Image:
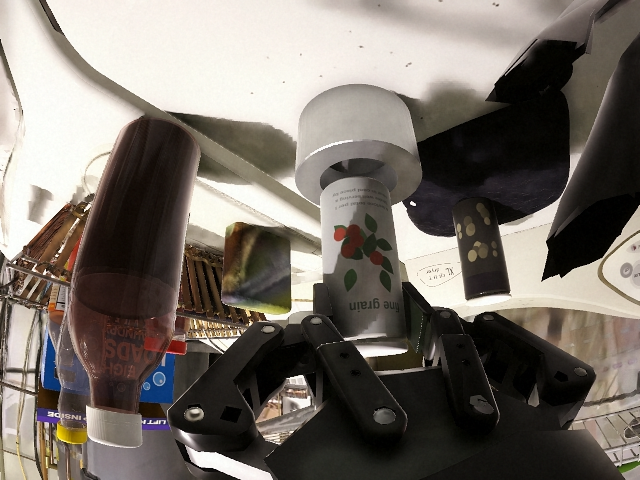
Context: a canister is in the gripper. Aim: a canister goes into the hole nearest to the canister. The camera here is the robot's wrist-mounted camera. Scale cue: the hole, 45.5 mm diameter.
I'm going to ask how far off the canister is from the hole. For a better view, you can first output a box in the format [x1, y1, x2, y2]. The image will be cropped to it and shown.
[200, 50, 510, 360]
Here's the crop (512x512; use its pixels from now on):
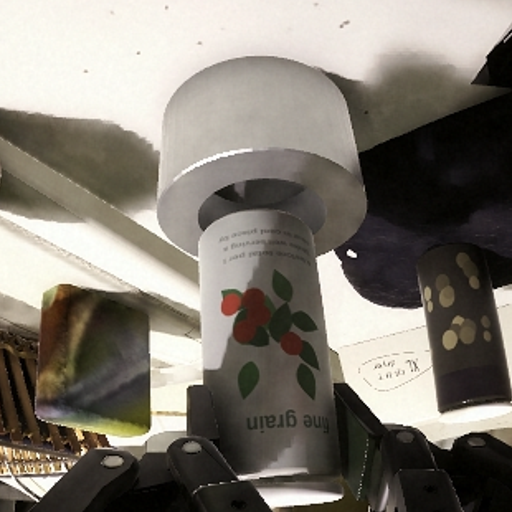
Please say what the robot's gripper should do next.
Move the canister 2.8 mm right and 8.1 mm closer to the camera. Then guide it straight in.
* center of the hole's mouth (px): (262, 218)
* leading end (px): (255, 239)
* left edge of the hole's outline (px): (197, 222)
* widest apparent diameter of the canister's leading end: 111 px
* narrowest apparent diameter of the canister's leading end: 60 px
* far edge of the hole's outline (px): (263, 251)
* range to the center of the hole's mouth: 18.9 cm
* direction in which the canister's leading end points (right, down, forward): [-0.01, -0.91, 0.41]
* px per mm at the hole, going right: 2.8
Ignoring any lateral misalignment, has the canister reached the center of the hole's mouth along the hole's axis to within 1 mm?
no
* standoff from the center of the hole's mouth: 3.4 mm
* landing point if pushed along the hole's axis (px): (255, 231)
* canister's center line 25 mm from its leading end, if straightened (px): (258, 302)
